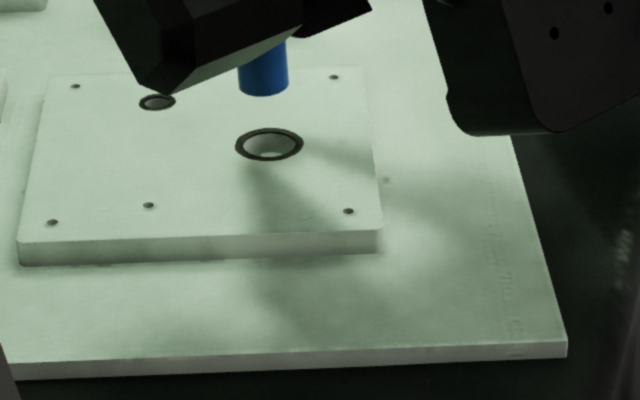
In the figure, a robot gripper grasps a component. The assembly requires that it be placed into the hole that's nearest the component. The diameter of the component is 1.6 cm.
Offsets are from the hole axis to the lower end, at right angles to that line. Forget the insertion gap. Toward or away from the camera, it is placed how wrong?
Too much toward the camera

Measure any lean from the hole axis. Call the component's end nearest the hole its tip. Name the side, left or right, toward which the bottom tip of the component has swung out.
right

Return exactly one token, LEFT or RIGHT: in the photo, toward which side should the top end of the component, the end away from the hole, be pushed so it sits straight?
RIGHT

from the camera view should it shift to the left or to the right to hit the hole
to the right

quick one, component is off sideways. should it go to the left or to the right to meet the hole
to the right

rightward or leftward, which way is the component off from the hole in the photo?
leftward
